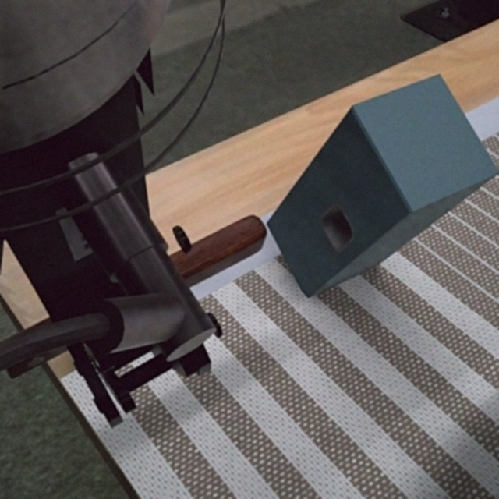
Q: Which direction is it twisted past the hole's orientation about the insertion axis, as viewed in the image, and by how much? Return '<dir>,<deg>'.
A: counterclockwise,9
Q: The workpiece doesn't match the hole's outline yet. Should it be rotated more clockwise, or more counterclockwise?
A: It should be rotated more clockwise.
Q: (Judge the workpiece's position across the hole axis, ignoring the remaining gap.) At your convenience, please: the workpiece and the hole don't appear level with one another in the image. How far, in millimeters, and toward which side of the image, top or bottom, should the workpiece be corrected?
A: Toward the bottom, 9.6 mm
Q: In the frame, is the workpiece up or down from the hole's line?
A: It's up from the line in the frame.
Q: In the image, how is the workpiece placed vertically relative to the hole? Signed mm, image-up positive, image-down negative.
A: +9.6 mm
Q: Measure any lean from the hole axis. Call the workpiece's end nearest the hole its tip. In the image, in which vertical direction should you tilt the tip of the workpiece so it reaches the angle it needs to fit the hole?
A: Down
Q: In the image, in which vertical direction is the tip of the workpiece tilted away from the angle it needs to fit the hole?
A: Up
